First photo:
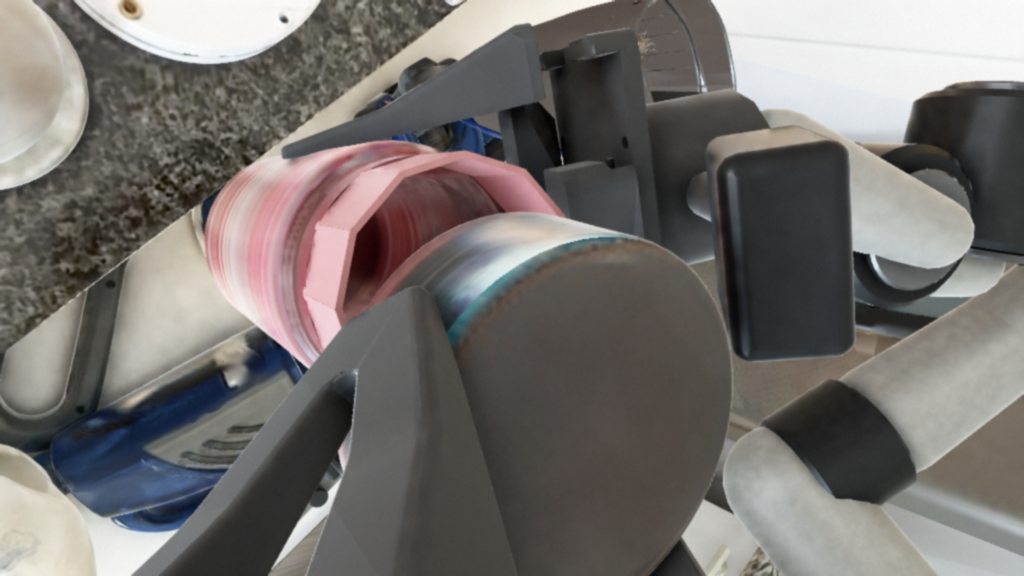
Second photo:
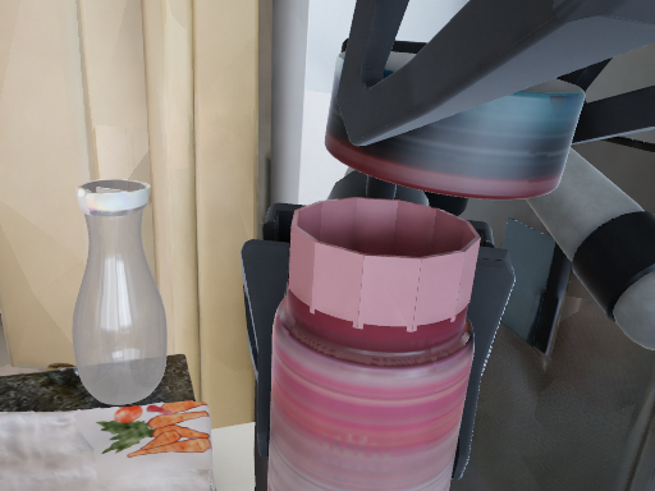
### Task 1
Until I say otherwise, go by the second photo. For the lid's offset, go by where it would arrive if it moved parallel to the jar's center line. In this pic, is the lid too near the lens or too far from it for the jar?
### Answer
Too near
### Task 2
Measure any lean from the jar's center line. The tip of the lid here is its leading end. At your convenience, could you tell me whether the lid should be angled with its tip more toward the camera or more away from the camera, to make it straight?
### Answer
Toward
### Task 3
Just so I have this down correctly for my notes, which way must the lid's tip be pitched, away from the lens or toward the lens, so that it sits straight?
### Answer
Toward
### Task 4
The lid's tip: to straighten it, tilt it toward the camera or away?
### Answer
Toward, by 3.7°.
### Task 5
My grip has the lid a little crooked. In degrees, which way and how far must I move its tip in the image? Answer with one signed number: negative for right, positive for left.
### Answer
-3.9°
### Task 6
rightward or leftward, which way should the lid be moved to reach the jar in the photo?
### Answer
leftward
